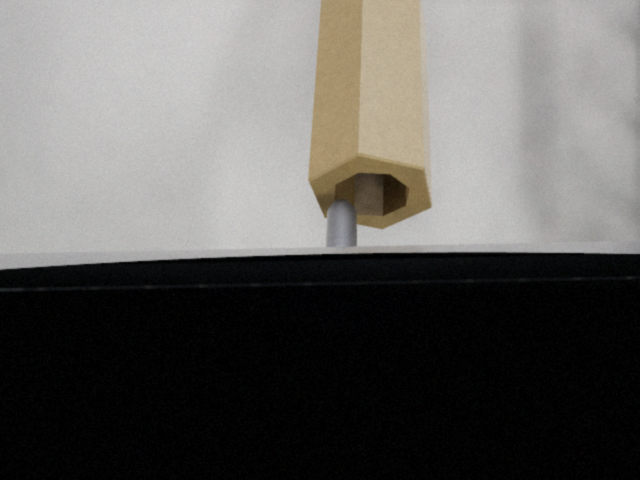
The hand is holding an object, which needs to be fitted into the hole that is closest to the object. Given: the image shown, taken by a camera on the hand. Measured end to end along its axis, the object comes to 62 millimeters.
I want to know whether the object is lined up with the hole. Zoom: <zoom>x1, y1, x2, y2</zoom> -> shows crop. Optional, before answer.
<zoom>220, 110, 450, 340</zoom>
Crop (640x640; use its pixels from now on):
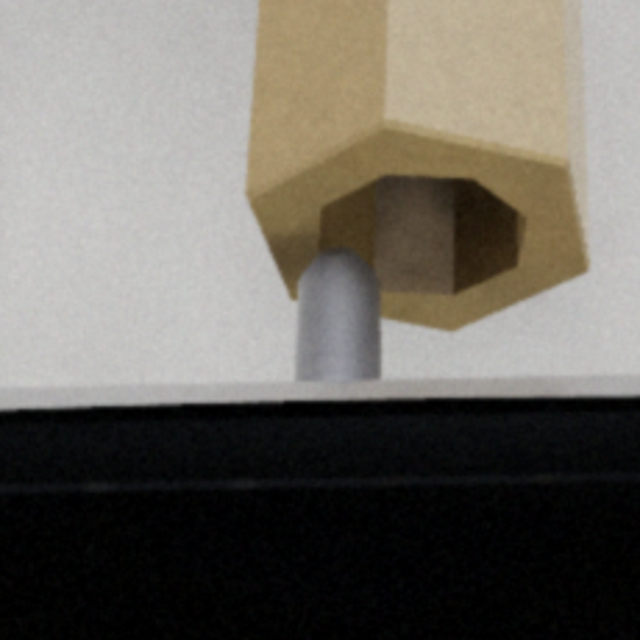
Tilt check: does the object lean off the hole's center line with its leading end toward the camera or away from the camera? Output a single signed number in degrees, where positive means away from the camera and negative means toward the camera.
20
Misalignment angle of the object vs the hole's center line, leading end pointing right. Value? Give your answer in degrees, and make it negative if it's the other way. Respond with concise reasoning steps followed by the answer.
Leading end at [339, 265]
10 mm back along its center line: [338, 349]
If it were straight, that would be at [334, 380]
The difference has a component of 3.0 px right
At about 14.13 px/mm, that's 3.0 / 14.13 = 0.2 mm
Its back end leans asin(0.2 / 10) = 1° that way, so its leading end points left
Answer: -1
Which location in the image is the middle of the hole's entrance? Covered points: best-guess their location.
[421, 237]
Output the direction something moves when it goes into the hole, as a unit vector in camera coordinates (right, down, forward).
[0.05, -0.85, 0.52]
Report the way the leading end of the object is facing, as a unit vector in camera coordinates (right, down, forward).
[0.04, -0.63, 0.78]
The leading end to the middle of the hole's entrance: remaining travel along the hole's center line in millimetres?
2.7 mm
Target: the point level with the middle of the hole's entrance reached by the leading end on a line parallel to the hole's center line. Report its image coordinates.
[341, 235]
